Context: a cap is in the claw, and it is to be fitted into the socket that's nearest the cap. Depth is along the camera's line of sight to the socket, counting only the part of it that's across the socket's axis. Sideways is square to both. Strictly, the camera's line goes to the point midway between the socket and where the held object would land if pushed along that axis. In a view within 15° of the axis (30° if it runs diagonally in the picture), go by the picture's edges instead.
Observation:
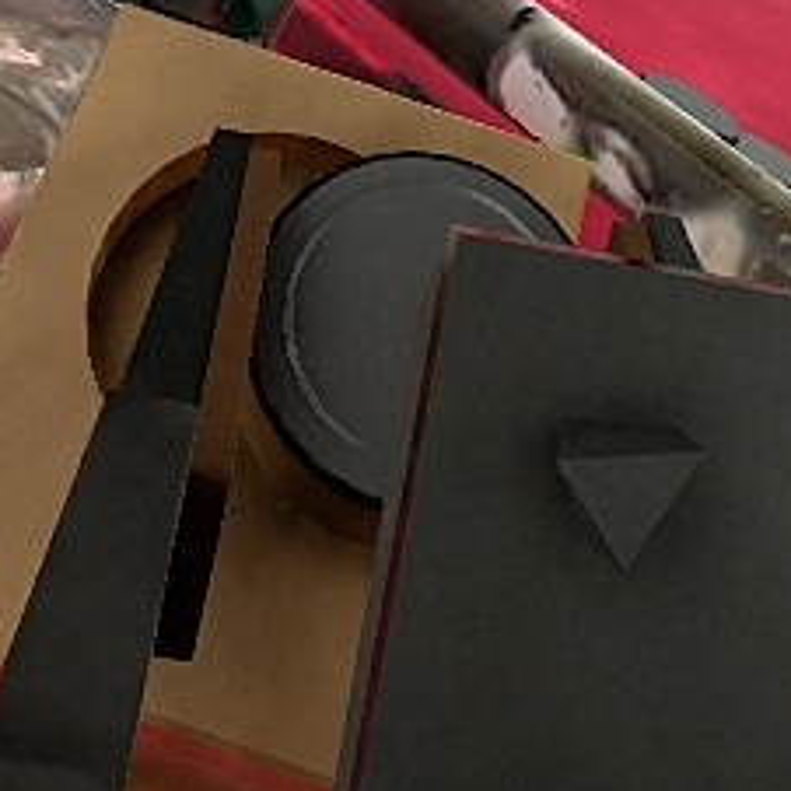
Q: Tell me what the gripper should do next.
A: Move the cap 14.3 mm to the left. Then push it straight in.

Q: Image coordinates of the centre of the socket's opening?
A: [276, 306]

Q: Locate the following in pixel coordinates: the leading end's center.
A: [401, 369]

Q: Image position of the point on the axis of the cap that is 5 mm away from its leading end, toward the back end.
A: [410, 352]

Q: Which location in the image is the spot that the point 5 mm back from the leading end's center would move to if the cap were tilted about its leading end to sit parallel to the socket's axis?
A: [410, 353]

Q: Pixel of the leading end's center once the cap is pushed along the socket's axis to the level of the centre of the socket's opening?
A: [399, 373]
